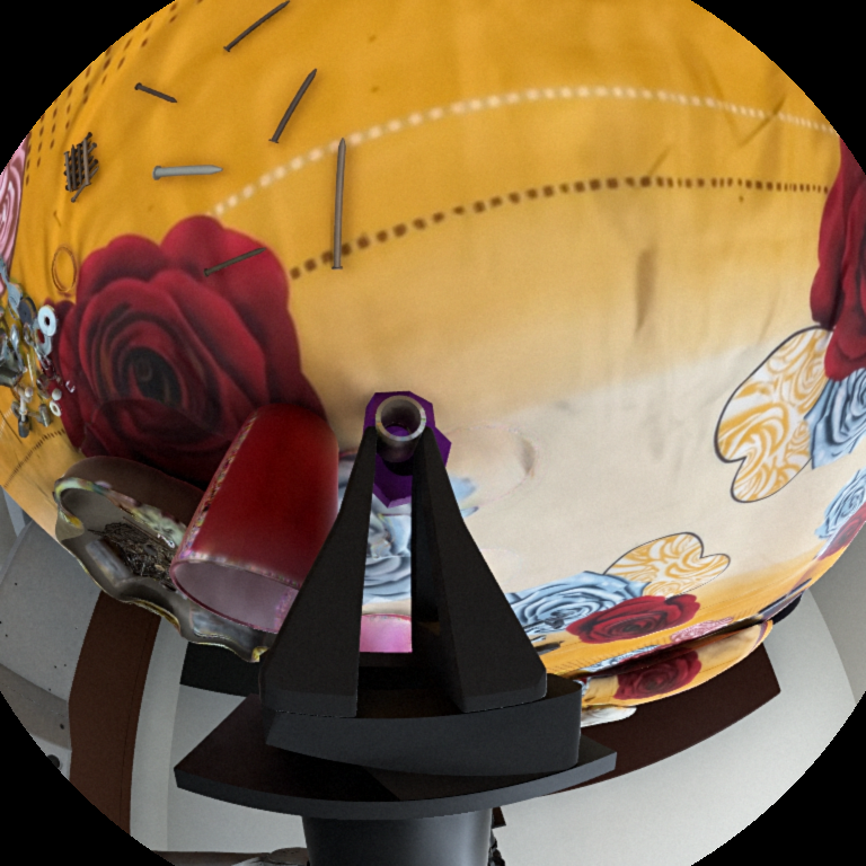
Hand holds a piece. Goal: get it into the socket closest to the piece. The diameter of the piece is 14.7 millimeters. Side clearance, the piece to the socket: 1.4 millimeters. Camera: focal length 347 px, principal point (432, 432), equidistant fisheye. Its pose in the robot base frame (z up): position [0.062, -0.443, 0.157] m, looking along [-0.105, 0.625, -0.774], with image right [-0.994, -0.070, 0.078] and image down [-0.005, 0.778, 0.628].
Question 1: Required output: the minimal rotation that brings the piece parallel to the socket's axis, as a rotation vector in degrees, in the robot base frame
[-4, 1, 0]

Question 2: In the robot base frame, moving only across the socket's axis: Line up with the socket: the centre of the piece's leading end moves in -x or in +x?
-x

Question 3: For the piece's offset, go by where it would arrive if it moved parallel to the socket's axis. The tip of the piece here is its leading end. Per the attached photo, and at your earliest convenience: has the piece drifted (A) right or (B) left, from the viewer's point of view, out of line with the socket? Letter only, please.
B

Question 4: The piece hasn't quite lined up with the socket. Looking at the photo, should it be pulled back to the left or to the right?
It should be pulled back to the right.

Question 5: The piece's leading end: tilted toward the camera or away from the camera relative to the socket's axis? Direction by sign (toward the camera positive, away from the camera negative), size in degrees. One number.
4

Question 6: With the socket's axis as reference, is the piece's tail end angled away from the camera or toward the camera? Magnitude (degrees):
Away, 4°

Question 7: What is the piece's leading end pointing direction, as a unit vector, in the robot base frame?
[0.08, 0.88, -0.47]

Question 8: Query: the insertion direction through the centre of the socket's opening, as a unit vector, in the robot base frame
[0.07, 0.84, -0.54]
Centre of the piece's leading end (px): (395, 442)
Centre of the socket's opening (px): (404, 452)
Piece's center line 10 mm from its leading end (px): (397, 430)
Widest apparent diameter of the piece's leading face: 43 px
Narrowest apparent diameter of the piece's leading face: 40 px
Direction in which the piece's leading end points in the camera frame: [-0.18, 0.38, 0.91]
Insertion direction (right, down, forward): [-0.17, 0.32, 0.93]
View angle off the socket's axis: 16°
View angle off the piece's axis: 22°
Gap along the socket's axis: 10.5 mm
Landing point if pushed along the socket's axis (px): (393, 450)
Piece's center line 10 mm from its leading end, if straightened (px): (397, 433)
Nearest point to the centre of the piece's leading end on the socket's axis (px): (407, 444)
